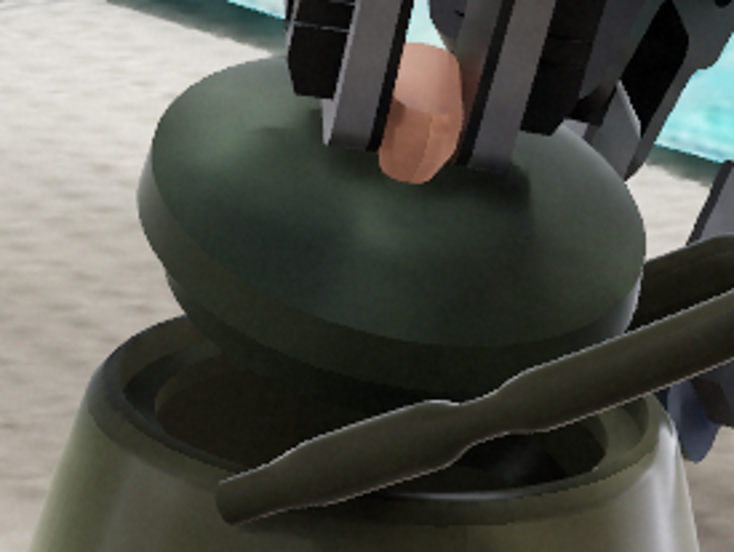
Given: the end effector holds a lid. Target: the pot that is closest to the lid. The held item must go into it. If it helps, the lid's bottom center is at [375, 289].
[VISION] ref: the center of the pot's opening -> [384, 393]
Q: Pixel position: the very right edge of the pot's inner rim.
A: [650, 417]

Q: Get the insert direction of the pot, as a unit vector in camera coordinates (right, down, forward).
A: [-0.08, 0.93, 0.37]

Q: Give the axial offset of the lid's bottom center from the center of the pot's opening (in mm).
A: 13 mm

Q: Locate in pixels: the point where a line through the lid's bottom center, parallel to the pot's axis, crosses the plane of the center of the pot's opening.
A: [367, 382]

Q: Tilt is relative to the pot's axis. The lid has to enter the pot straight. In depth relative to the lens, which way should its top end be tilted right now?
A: Away from the lens

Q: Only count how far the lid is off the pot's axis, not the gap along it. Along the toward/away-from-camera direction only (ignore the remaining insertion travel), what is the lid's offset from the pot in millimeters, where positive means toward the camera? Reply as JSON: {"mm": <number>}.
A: {"mm": -4}

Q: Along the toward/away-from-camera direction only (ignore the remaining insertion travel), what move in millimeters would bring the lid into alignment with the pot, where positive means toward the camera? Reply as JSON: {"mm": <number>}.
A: {"mm": 4}

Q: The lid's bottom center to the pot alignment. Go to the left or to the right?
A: right

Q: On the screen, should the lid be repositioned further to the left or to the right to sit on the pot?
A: It should be repositioned further to the right.

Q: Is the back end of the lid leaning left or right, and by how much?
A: Right, 8°

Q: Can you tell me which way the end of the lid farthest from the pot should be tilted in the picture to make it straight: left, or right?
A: Left
